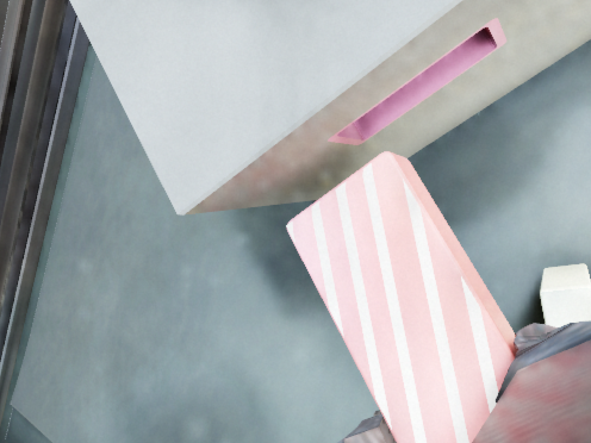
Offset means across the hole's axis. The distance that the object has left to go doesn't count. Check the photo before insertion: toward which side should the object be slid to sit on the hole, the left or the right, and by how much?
The right, 19.9 mm
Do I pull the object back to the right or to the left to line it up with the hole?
right
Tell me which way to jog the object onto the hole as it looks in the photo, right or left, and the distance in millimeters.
Right, 19.9 millimeters
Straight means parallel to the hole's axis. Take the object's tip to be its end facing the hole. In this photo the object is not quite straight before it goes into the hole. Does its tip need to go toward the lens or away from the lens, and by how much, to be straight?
Toward the lens, 7°
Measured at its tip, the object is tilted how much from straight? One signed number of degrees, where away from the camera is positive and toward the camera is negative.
+7°
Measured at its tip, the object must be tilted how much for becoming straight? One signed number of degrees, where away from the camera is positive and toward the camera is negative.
-7°
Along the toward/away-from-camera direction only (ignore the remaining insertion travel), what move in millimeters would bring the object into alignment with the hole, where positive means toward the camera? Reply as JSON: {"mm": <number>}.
{"mm": 4.3}
